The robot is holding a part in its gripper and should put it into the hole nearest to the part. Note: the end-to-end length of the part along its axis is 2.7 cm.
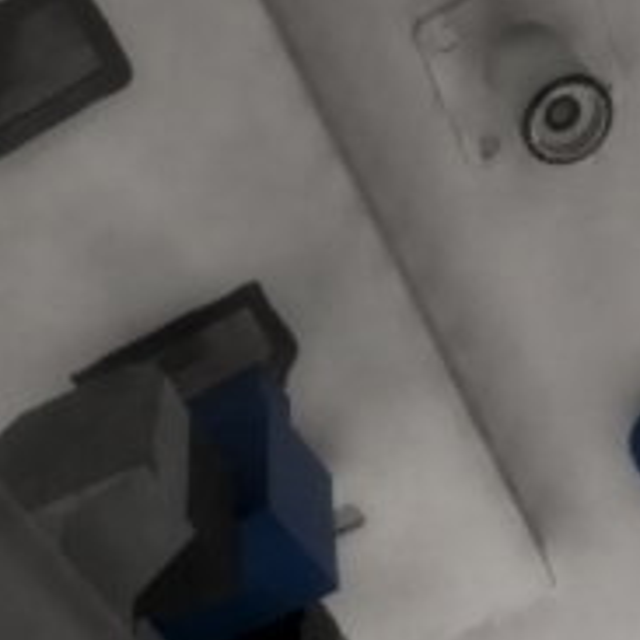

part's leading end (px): x=215, y=421
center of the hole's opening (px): x=194, y=377
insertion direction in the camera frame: [-0.10, -0.63, 0.77]
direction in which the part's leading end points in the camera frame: [-0.02, -0.65, 0.76]
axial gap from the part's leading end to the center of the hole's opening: 5 mm
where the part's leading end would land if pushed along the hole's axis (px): x=212, y=396
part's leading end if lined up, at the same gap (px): x=196, y=401
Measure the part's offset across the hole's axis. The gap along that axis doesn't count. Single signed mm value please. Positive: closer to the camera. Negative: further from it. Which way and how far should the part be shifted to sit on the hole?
3
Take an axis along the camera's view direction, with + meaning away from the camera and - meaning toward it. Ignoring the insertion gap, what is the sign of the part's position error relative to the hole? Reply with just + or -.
+
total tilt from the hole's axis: 5 degrees
